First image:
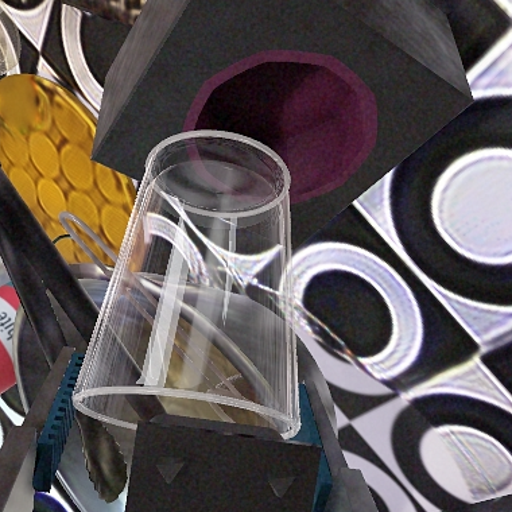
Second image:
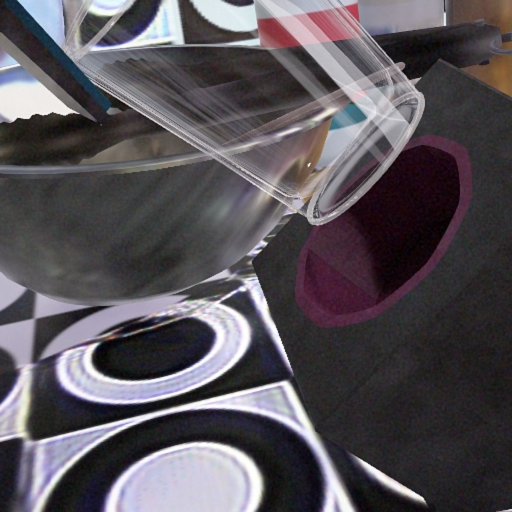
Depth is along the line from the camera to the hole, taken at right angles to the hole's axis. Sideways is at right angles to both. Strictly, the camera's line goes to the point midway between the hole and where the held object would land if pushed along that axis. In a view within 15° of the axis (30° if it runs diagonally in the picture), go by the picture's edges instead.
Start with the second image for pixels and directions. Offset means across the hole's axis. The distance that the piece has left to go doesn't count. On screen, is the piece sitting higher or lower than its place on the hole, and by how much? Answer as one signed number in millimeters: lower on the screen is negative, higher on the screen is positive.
+13.2 mm
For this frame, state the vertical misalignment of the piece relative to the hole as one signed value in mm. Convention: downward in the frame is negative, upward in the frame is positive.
+13.2 mm
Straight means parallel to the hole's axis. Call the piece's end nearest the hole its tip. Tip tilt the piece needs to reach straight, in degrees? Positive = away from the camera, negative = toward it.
+13°
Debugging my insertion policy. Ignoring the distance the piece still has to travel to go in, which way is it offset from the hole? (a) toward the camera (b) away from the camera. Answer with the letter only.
b
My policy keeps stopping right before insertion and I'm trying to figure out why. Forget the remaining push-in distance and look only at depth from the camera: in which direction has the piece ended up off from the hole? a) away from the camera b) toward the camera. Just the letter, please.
a
